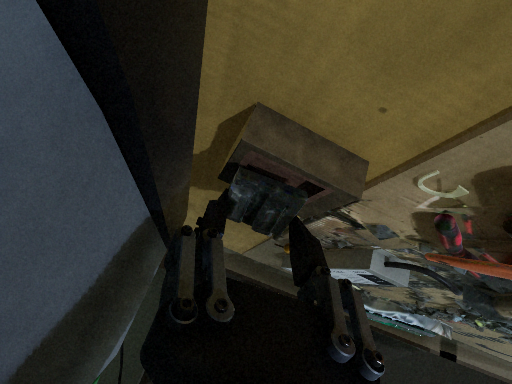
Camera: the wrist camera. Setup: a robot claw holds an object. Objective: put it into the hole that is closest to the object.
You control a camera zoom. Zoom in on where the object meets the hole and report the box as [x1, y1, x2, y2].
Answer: [210, 90, 380, 260]
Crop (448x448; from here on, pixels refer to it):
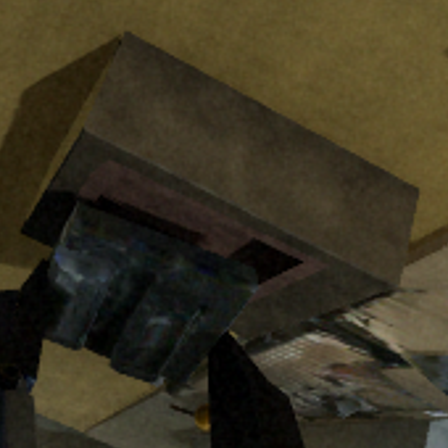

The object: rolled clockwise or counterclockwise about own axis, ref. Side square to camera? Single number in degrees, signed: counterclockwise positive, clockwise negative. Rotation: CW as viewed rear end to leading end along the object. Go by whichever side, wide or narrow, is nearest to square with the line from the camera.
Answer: -22

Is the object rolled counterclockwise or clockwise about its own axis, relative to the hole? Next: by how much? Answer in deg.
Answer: counterclockwise, 1°

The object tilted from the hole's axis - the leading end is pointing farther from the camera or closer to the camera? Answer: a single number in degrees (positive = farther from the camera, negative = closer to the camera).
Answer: 30

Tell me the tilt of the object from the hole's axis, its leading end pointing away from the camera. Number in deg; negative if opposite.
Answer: 30

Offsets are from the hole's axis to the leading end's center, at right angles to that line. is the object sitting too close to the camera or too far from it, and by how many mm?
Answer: too far from the camera, 7.6 mm

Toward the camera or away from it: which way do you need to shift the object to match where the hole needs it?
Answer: Toward

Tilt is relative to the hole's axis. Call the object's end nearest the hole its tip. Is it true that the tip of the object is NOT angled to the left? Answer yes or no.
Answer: no

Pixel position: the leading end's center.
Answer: (135, 285)

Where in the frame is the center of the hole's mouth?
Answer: (181, 243)

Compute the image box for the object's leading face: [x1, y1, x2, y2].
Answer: [28, 201, 249, 359]

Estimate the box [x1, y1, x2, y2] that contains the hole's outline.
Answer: [80, 177, 297, 298]

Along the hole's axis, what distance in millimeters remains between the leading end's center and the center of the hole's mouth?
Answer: 13.9 mm

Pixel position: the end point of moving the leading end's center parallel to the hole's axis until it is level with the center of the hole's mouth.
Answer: (150, 244)

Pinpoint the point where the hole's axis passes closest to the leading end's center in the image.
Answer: (166, 286)
